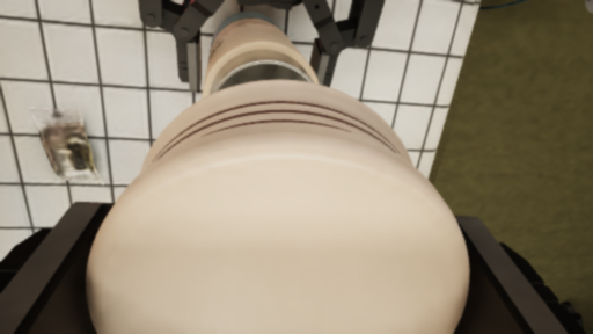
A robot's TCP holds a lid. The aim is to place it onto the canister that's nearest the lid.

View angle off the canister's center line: 21 degrees

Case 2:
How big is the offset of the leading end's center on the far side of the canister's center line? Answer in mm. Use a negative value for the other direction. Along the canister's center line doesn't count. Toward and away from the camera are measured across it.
-14.8

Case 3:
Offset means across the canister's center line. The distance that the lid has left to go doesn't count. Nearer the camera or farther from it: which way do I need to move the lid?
Farther from it.

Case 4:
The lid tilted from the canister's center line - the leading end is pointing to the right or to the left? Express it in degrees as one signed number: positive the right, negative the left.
6
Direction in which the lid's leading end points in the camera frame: [-0.05, -0.47, 0.88]
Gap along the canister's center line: 100.1 mm
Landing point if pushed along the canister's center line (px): (254, 91)
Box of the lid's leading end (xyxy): [138, 79, 416, 310]
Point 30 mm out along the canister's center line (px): (273, 145)
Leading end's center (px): (280, 214)

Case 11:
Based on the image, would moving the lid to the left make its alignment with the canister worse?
Yes

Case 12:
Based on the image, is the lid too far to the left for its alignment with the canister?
Yes
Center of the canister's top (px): (267, 119)
